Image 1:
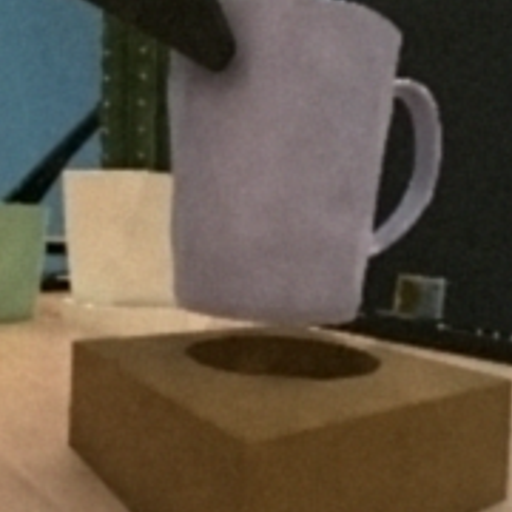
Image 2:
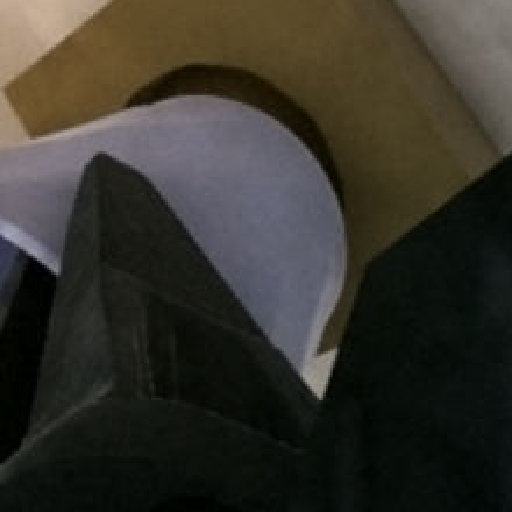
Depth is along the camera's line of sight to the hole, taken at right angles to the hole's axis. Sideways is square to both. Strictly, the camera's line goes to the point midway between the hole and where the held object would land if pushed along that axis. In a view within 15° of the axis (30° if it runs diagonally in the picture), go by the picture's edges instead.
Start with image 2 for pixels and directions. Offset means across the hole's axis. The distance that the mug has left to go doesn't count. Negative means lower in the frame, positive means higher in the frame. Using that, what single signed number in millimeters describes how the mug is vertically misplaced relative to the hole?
-7 mm
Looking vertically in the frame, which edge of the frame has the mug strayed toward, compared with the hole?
The bottom edge
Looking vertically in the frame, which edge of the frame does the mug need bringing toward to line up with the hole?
The top edge
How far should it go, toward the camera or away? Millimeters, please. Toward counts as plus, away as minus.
-4 mm
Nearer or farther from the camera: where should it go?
farther
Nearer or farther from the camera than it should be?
nearer
